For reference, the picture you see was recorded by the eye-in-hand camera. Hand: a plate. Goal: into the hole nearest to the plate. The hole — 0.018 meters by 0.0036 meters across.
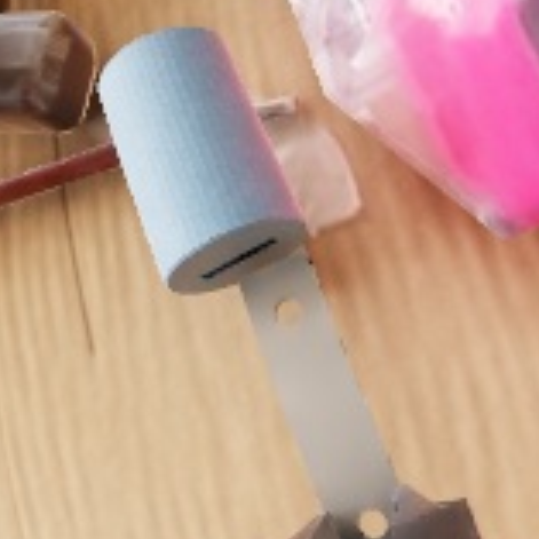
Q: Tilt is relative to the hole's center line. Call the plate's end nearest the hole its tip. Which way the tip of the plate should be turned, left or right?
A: It should be turned to the left.

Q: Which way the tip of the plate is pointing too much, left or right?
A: It points too much to the right.

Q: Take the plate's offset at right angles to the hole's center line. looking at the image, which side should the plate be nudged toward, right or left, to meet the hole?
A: left
